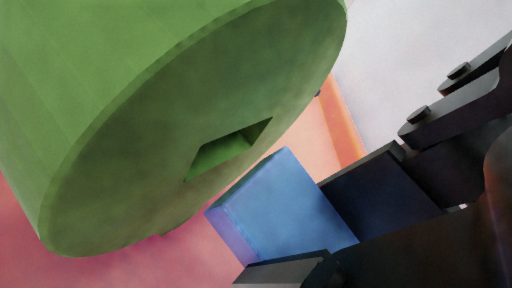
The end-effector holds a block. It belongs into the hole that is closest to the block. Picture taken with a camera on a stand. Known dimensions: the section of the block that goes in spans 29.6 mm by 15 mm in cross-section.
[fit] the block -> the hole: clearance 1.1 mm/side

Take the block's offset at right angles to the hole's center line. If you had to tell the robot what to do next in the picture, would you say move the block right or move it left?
I'd say move it right.
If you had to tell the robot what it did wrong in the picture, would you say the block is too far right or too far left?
I'd say it's too far left.
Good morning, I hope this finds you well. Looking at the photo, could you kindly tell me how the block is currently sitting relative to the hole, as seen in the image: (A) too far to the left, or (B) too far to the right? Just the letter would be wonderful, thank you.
A
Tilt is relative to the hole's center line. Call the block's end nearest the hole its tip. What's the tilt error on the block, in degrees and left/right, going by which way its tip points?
4° right
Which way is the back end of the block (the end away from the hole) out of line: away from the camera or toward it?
Away from the camera
